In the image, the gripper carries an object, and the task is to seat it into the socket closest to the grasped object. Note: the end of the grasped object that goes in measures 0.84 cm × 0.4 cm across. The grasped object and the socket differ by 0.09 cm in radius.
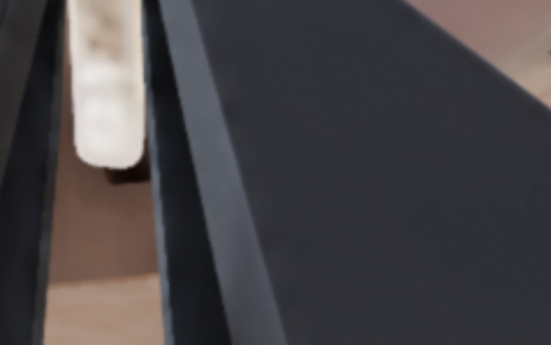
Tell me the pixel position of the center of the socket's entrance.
(138, 161)
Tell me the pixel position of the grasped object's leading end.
(110, 155)
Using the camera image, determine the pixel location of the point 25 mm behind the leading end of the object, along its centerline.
(107, 24)
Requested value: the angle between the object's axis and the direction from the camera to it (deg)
30 degrees
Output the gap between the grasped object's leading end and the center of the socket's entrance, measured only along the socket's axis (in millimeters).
19.3 mm
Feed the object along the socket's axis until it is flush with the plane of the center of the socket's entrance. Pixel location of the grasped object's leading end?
(130, 230)
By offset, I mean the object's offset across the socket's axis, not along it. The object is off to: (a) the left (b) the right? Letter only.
a
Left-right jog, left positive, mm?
-3.5 mm
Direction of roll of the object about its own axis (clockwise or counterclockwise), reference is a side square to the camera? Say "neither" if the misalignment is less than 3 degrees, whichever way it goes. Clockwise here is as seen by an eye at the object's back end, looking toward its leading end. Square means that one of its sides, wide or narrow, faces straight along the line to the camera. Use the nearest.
Clockwise
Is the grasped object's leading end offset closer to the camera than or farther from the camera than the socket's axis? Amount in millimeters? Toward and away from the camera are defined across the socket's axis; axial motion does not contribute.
Closer, 8.4 mm
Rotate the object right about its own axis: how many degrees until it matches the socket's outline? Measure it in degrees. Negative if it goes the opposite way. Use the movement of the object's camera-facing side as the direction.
8
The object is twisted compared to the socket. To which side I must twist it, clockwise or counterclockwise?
Counterclockwise
